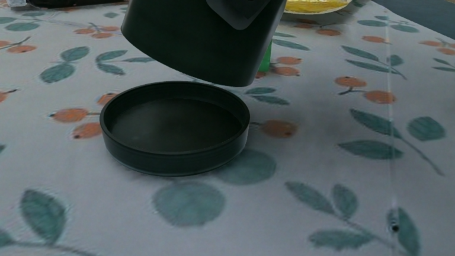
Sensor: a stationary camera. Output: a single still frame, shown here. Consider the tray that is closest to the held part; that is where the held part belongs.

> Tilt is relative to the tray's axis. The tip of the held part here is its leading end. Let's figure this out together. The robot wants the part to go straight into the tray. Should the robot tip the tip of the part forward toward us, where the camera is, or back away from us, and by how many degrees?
Back away from us, 3 degrees.
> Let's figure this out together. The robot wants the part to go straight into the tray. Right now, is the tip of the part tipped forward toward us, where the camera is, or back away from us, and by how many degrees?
Forward toward us, 3 degrees.
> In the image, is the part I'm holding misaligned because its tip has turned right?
No
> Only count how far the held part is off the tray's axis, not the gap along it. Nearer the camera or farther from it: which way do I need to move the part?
Nearer the camera.
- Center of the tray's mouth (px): (176, 111)
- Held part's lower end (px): (190, 52)
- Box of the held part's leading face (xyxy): [121, 21, 253, 87]
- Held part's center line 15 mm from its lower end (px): (200, 26)
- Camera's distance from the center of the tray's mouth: 20.5 cm
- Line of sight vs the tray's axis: 61°
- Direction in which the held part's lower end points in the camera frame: [-0.40, 0.82, 0.41]
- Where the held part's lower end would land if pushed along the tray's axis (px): (190, 101)
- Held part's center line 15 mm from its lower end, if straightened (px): (190, 25)
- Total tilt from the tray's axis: 21°
